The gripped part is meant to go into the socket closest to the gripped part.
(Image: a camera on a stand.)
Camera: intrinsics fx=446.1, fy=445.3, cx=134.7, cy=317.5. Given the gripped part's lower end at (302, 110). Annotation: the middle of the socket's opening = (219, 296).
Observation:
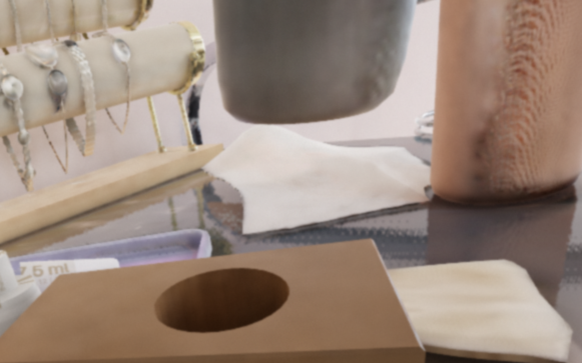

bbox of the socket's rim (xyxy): [154, 268, 289, 332]
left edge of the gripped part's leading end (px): (223, 119)
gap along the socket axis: 28 mm
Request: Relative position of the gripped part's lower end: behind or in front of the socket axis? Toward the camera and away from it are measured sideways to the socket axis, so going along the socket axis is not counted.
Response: in front
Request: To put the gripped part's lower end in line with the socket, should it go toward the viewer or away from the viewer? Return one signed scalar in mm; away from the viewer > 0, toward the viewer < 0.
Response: 4
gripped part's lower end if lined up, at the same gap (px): (191, 132)
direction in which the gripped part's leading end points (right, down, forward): [0.13, 0.84, 0.53]
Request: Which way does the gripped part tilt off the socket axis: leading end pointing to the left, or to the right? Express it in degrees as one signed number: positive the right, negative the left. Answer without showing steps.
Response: -6.6
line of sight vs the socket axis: 63.3°
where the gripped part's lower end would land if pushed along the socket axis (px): (313, 295)
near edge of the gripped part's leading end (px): (314, 125)
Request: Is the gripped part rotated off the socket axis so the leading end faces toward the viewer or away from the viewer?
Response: away
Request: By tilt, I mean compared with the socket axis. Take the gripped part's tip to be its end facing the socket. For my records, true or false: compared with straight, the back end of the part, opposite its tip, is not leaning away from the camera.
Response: True
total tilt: 7.4°
